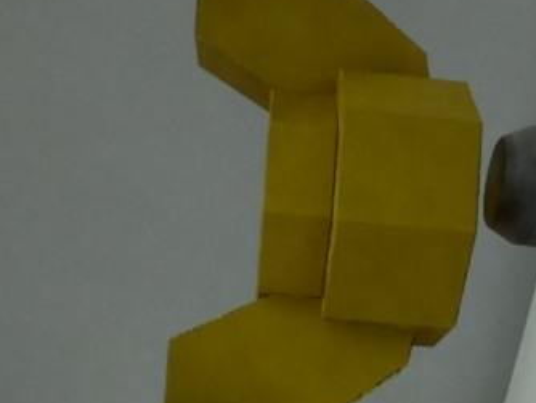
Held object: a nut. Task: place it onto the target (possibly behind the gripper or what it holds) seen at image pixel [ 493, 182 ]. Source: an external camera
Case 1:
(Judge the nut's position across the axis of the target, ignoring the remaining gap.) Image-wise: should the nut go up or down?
Up
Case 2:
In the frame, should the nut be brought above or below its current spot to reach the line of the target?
Above
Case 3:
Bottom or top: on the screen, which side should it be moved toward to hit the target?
top
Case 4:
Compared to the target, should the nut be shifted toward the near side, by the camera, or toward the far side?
Toward the near side, 3.3 mm.
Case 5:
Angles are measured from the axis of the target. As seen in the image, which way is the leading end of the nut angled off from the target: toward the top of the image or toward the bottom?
top
